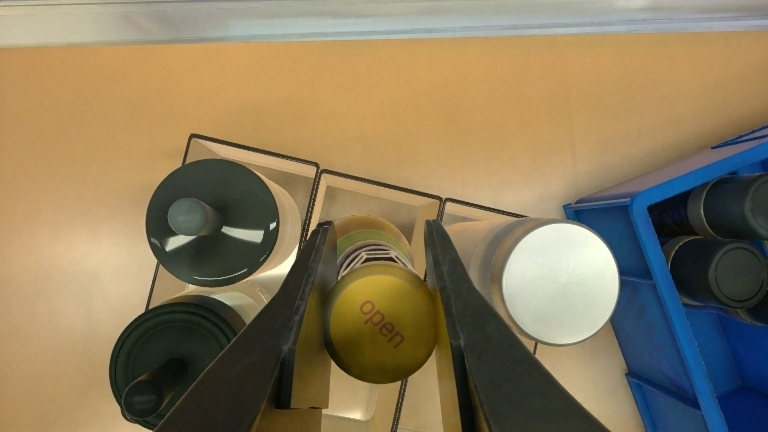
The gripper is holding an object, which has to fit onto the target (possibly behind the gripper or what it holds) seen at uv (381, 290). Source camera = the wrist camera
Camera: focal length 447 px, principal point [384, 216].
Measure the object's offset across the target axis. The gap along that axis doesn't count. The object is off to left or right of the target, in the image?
Left
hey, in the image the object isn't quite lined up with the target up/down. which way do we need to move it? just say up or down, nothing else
up
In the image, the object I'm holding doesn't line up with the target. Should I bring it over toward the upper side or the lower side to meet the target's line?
upper
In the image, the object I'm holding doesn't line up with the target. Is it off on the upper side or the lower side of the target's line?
lower
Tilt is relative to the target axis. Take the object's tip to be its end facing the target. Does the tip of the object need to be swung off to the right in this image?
No.
